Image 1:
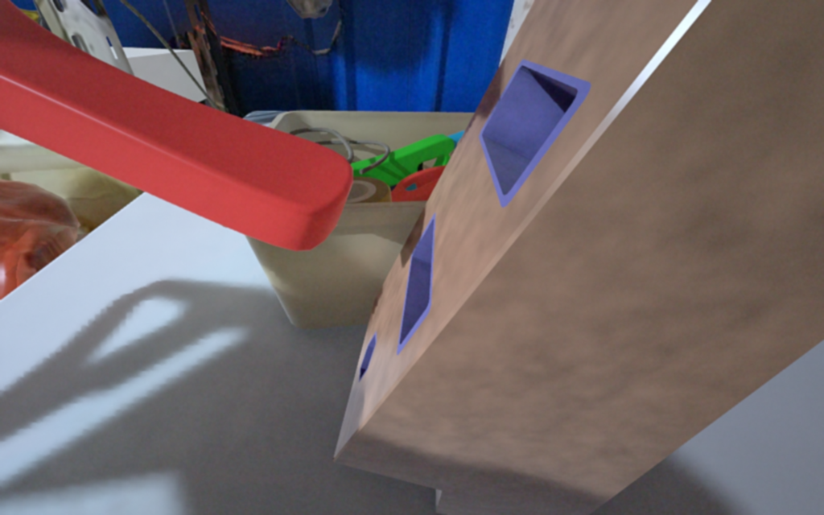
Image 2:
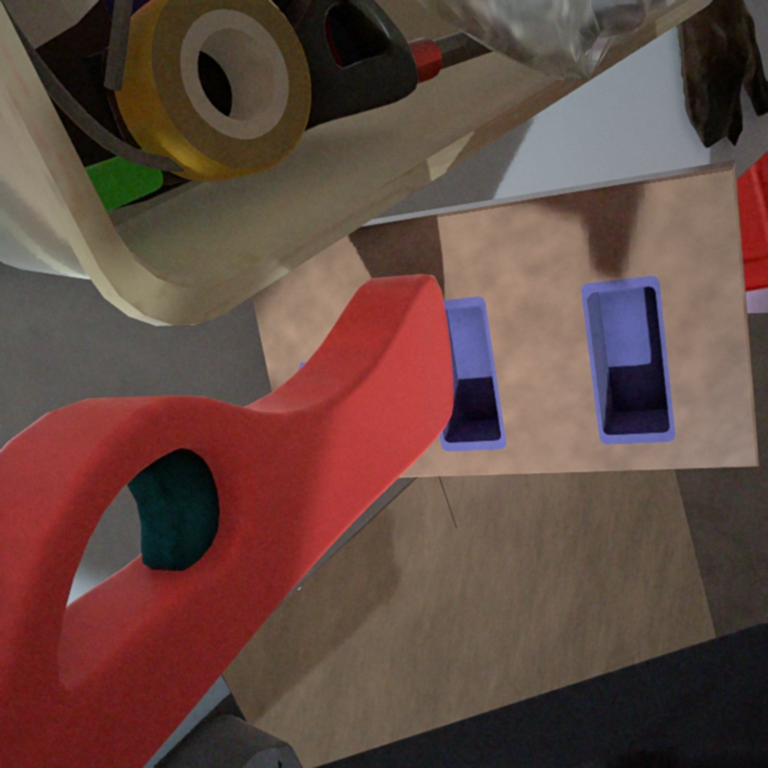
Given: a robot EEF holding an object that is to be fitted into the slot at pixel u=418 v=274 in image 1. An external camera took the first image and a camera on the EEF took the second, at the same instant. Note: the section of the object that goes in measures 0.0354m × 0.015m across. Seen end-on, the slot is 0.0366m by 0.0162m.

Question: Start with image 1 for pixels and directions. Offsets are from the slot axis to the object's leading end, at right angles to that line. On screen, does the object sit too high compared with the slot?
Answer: Yes
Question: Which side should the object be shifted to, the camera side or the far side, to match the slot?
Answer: The camera side, 12.3 mm.
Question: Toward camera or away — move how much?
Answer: 12.3 mm toward the camera.
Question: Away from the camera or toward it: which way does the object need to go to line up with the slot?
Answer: toward
